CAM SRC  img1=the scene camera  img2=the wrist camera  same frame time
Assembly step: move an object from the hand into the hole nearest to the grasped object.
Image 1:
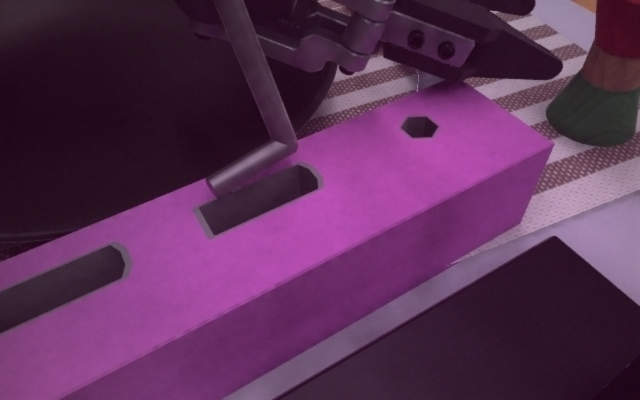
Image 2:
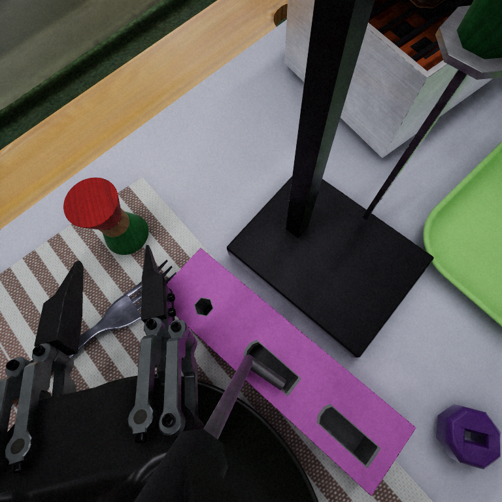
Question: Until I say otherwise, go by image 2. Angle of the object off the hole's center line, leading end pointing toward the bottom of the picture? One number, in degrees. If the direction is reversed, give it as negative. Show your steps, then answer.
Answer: Leading end at [264, 369]
50 mm back along its center line: [248, 413]
If it were straight, that would be at [262, 372]
The difference has a component of 40.9 px toward the bottom of the picture
At about 2.5 px/mm, that's 40.9 / 2.5 = 16.4 mm
Its back end leans asin(16.4 / 50) = 19° that way, so its leading end points toward the top of the picture
Answer: -19

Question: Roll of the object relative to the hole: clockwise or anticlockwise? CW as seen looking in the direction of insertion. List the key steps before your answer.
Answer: Across its leading end, its midline runs from [244, 356] to [283, 383]
Matched to the hole, that would run from [246, 354] to [282, 385]
So it's rolled about 6° anticlockwise
Answer: Anticlockwise

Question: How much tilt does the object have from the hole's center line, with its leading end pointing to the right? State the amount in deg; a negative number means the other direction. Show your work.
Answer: Leading end at [264, 369]
50 mm back along its center line: [248, 413]
If it were straight, that would be at [262, 372]
The difference has a component of 14.1 px to the left
At about 2.31 px/mm, that's 14.1 / 2.31 = 6.1 mm
Its back end leans asin(6.1 / 50) = 7° that way, so its leading end points to the right
Answer: 7

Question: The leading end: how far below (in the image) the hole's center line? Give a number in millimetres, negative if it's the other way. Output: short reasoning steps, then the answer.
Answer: Leading end at [264, 369], hole at [270, 366]
Gap along the axis ≈ 5.2 mm
Pushed straight in, it lands at [264, 369]
Its miss has a component of 3.1 px toward the bottom of the picture
Scale that way ≈ 1.79 px/mm
Offset = 3.1 / 1.79 = 1.7 mm
Answer: 1.7

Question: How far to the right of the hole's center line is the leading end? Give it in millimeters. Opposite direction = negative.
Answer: -3.8
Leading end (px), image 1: [259, 172]
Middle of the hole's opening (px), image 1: [261, 196]
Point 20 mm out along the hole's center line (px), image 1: [251, 140]
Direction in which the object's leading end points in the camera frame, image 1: [0.31, 0.79, 0.54]
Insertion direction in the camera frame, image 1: [0.04, 0.67, 0.74]
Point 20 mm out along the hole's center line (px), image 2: [270, 366]
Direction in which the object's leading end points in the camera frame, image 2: [0.17, -0.03, 0.99]
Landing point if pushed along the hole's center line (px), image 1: [261, 185]
